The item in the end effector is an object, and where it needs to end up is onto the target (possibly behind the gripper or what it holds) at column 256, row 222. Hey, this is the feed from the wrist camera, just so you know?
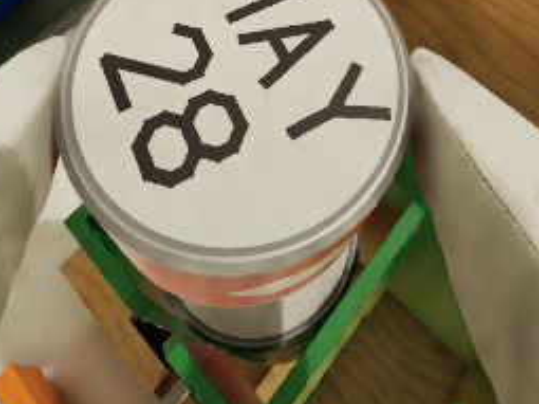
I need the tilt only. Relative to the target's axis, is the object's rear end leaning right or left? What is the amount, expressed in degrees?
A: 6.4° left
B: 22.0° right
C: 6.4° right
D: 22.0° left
C
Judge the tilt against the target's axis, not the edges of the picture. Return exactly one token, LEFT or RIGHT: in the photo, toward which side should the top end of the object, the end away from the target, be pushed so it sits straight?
LEFT
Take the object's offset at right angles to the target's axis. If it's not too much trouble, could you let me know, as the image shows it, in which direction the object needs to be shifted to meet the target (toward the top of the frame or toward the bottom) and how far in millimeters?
Toward the bottom of the frame, 3.7 mm
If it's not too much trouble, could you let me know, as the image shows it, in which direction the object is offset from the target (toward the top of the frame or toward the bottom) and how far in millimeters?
Toward the top of the frame, 3.7 mm
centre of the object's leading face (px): [241, 146]
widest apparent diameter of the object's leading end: 285 px
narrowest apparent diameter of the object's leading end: 268 px
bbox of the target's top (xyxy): [153, 120, 358, 349]
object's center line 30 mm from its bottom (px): [240, 83]
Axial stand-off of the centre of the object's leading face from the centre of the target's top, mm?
Unclear from nearly end-on: probably 36 to 54 mm. A look from the side would help.
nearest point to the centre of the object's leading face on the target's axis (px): [233, 165]
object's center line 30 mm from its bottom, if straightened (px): [219, 82]
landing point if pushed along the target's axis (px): [262, 206]
